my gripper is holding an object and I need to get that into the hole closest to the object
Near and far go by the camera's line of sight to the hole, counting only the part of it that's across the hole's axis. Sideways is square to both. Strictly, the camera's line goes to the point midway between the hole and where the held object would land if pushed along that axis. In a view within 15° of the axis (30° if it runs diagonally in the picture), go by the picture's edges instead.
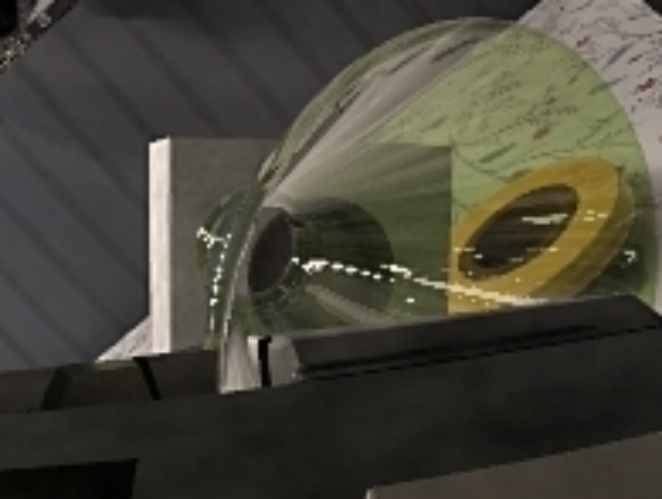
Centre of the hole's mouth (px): (323, 274)
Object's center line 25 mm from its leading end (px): (305, 268)
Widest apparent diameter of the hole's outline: 156 px
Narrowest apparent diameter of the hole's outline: 145 px
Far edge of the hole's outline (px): (389, 300)
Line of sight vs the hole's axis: 21 degrees
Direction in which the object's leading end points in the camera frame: [-0.54, -0.18, 0.82]
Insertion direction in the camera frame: [-0.33, -0.12, 0.94]
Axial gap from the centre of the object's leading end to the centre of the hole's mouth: 0.78 cm
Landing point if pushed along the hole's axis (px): (243, 245)
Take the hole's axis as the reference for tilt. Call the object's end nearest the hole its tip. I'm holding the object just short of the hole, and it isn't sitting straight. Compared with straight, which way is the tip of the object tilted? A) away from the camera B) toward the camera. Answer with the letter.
B
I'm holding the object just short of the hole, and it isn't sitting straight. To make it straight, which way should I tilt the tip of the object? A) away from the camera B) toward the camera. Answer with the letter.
A
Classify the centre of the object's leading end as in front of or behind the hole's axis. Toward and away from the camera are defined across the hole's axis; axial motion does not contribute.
In front
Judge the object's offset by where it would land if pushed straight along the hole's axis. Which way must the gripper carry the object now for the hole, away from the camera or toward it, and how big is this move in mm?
Away from the camera, 22.9 mm.
